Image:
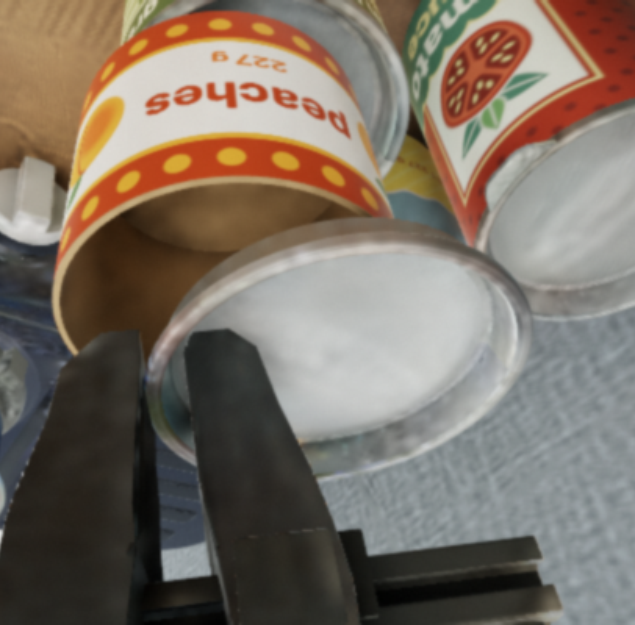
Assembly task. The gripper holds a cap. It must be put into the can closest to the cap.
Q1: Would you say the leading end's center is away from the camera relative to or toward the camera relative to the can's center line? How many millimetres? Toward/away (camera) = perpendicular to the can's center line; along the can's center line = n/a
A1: away, 2 mm
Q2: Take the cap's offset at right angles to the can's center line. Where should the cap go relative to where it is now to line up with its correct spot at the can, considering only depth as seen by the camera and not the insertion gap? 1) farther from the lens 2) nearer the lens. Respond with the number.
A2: 2
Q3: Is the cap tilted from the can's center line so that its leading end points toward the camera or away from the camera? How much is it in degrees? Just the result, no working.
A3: away, 1°
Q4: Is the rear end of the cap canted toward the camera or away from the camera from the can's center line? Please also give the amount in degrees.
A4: toward, 1°
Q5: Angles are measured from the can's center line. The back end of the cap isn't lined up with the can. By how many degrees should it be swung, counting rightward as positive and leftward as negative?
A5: -4°
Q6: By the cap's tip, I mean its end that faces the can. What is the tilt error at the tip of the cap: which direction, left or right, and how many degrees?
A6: Left, 4°
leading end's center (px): (331, 345)
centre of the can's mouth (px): (236, 315)
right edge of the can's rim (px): (405, 292)
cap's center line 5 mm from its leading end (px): (337, 367)
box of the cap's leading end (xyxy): [161, 215, 495, 437]
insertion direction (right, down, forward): [-0.10, -0.75, 0.65]
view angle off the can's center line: 49°
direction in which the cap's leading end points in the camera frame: [-0.16, -0.74, 0.66]
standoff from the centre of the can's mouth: 8 mm
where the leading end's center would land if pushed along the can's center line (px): (324, 309)
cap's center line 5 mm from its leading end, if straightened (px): (335, 367)
